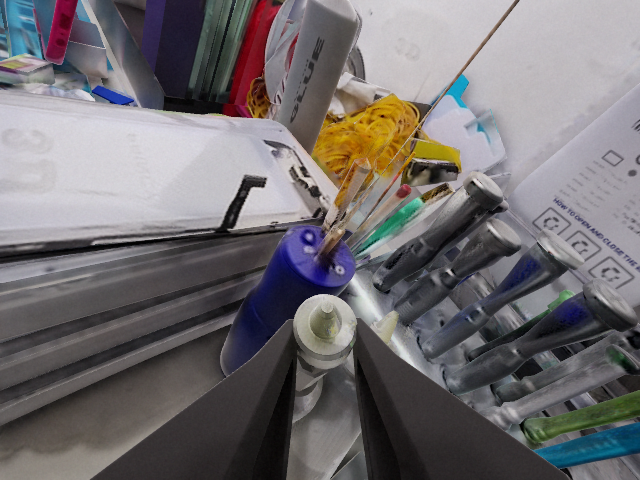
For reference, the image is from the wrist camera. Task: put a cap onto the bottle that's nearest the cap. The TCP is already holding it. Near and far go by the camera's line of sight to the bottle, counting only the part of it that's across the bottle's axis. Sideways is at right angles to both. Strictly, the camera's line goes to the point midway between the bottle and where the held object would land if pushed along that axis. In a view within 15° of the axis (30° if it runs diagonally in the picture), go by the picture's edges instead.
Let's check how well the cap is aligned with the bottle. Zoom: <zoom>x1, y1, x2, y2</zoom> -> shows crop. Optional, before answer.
<zoom>270, 200, 480, 410</zoom>
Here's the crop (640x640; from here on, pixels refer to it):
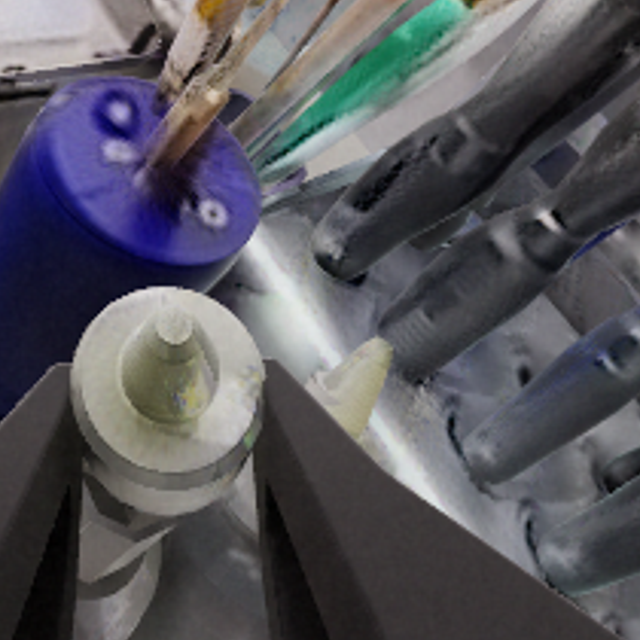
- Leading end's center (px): [163, 424]
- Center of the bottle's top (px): [130, 475]
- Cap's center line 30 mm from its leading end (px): [165, 351]
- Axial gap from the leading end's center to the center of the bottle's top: 16 mm
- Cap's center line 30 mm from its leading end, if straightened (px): [277, 310]
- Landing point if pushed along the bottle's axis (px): [116, 471]
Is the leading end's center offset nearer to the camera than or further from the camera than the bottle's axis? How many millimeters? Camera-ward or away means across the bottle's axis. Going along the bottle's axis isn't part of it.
Nearer, 1 mm
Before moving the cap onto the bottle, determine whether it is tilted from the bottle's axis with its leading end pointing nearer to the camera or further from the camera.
Further
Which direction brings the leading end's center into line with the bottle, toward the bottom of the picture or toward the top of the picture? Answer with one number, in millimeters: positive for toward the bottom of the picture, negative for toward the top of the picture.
2
